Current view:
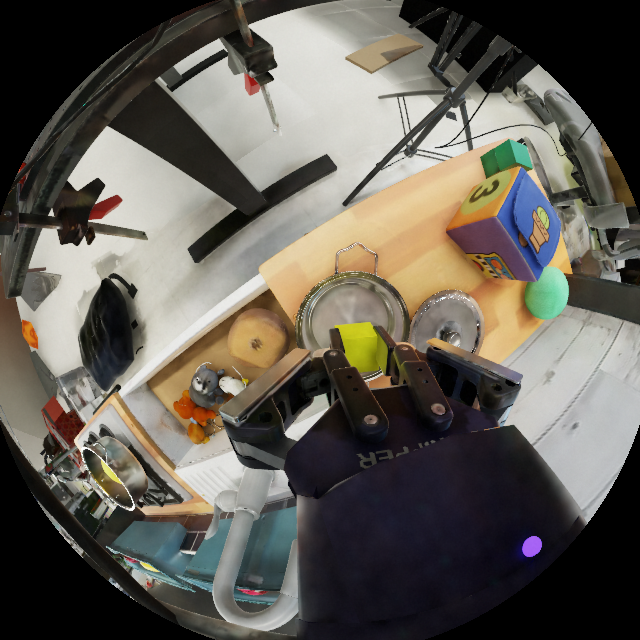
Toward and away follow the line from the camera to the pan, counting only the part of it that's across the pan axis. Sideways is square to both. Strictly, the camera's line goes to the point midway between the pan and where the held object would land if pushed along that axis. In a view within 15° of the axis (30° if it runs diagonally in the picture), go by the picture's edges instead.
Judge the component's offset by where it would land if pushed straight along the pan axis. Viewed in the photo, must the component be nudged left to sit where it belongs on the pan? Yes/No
No
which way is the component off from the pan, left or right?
left
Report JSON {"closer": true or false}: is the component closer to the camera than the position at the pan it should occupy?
{"closer": false}
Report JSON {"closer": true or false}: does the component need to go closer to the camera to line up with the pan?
{"closer": true}
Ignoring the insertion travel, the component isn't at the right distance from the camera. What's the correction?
Bring it closer to the camera.
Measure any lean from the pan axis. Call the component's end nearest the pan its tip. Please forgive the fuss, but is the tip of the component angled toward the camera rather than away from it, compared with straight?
Yes
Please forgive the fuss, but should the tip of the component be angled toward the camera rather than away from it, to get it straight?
No
